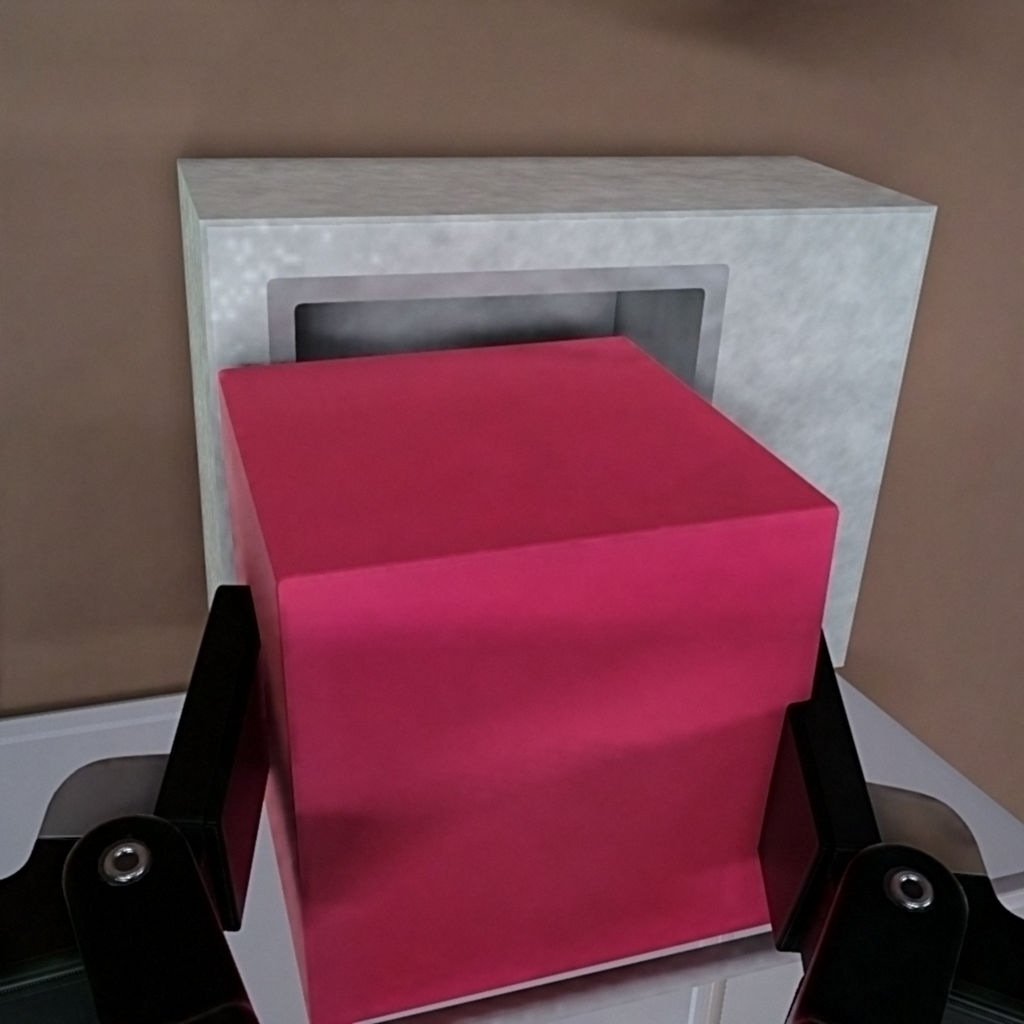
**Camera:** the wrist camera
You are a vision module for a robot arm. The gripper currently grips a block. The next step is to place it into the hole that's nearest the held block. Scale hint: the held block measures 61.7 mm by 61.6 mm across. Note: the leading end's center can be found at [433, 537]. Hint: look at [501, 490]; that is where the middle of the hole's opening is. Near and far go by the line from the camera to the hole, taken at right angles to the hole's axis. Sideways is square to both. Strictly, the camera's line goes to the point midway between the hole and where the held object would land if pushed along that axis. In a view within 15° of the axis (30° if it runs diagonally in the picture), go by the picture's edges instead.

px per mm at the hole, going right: 6.2

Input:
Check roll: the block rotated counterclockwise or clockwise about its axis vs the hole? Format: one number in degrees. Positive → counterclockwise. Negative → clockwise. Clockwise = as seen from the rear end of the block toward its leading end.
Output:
1.7

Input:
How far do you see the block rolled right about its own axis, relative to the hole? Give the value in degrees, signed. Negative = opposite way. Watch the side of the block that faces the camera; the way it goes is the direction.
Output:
-1.7
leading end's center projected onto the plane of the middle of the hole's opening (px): [427, 527]
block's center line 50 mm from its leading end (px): [533, 720]
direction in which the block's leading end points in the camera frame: [-0.30, -0.43, 0.85]

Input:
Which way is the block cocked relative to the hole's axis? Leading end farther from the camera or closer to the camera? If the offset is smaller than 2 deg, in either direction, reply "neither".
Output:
neither

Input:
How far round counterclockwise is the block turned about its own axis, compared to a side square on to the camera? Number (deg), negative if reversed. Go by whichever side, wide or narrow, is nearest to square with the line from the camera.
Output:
-24.8
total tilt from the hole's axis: 0.3 deg
